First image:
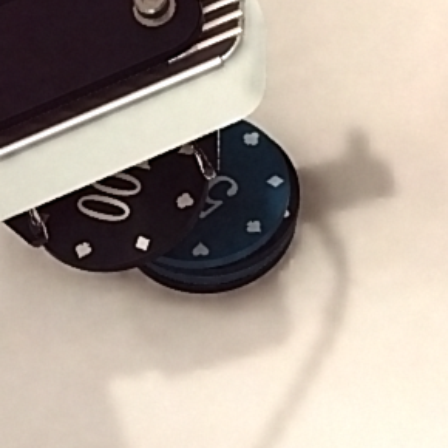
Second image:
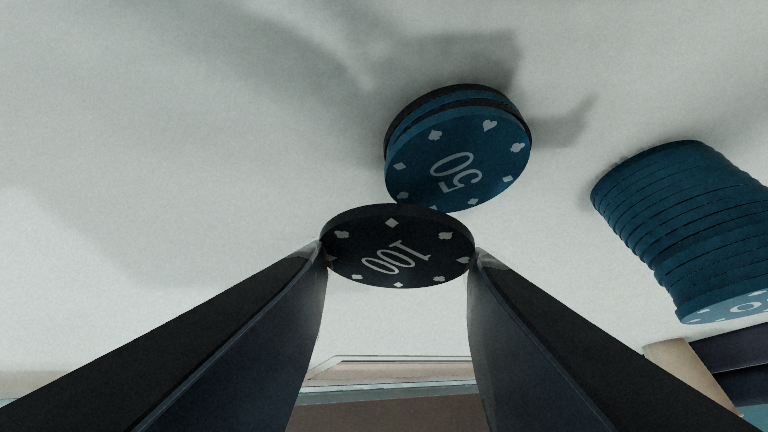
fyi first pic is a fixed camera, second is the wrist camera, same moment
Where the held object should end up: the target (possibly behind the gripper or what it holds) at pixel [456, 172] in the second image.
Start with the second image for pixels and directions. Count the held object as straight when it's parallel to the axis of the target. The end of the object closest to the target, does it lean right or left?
It leans right.

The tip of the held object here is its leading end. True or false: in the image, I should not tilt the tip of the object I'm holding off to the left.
False

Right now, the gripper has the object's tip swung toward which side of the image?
Right

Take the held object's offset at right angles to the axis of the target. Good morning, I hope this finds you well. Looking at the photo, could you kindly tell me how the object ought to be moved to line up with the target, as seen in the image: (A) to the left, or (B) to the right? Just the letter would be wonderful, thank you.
B

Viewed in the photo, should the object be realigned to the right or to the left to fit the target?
Right

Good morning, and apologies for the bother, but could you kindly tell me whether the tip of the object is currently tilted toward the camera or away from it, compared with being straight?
Away

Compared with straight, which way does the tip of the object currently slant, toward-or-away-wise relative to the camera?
Away from the camera

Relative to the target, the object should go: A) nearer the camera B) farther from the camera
A

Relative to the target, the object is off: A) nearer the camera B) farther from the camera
B

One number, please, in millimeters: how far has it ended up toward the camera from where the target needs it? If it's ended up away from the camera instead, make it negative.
-2.2 mm
